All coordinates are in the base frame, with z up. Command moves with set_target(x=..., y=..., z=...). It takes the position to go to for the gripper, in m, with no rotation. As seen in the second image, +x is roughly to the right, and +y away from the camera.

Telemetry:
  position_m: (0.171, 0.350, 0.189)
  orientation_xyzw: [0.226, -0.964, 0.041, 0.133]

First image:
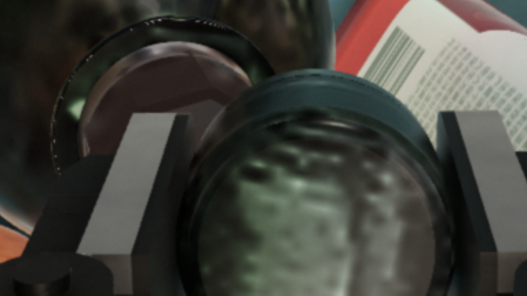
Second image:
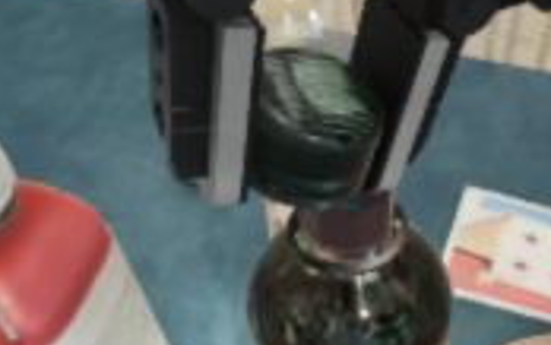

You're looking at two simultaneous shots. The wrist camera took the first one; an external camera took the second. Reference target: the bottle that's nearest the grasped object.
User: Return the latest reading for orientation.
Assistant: [0.226, -0.964, 0.041, 0.133]
